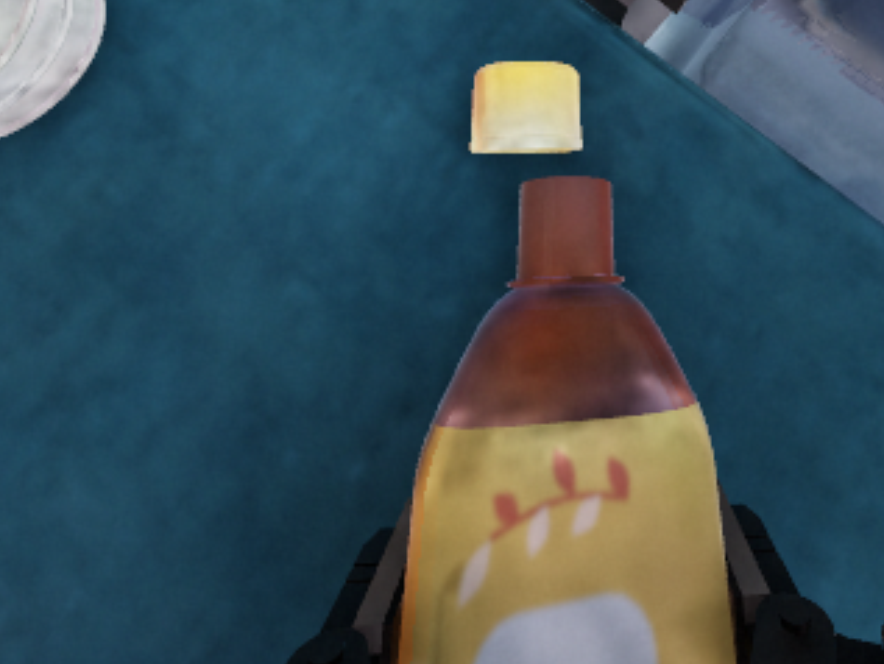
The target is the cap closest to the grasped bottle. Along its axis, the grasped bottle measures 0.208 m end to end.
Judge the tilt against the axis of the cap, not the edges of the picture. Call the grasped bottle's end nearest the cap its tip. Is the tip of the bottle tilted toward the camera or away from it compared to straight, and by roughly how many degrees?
Away from the camera, 11.3°

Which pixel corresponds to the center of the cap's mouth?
[526, 151]

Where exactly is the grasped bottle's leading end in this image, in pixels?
[565, 184]

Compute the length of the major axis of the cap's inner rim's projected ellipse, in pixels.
93

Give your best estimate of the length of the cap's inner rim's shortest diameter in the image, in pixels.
4

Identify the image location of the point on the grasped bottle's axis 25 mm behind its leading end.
[567, 285]

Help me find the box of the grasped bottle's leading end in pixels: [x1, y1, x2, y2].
[520, 175, 610, 192]

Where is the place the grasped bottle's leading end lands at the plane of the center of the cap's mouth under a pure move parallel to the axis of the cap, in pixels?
[565, 149]
